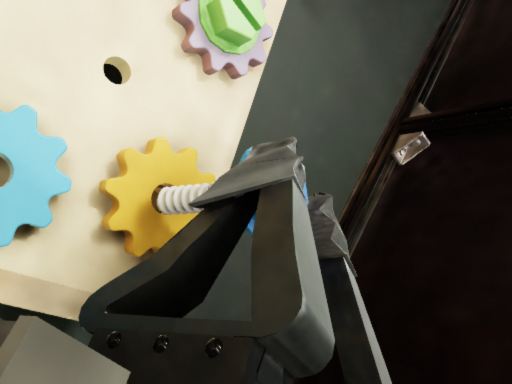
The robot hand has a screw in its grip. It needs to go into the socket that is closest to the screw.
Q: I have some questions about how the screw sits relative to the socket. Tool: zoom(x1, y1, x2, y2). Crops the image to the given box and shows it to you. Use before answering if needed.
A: zoom(90, 150, 200, 260)
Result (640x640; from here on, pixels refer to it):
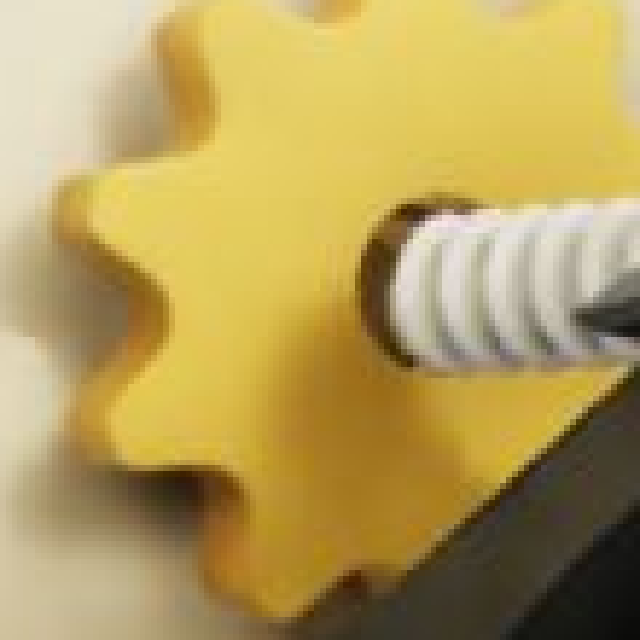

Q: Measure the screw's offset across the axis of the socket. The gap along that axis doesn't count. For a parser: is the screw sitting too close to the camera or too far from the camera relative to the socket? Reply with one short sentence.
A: It is too close to the camera.

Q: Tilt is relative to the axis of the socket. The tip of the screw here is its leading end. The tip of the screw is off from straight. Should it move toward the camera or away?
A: away

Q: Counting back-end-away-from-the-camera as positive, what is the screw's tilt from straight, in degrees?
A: 23 degrees

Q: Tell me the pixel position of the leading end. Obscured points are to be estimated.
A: [433, 289]

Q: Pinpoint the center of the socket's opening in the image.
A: [443, 285]

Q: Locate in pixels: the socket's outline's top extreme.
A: [440, 194]

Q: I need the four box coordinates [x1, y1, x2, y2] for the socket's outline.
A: [357, 195, 525, 375]

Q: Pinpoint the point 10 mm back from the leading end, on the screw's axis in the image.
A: [542, 280]

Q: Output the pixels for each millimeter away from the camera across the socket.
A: 12.4

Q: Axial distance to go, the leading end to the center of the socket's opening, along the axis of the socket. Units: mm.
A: 7.1 mm

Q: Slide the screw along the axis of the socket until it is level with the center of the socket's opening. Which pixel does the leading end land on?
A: [393, 290]

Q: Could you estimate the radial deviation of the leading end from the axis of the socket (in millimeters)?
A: 4.0 mm
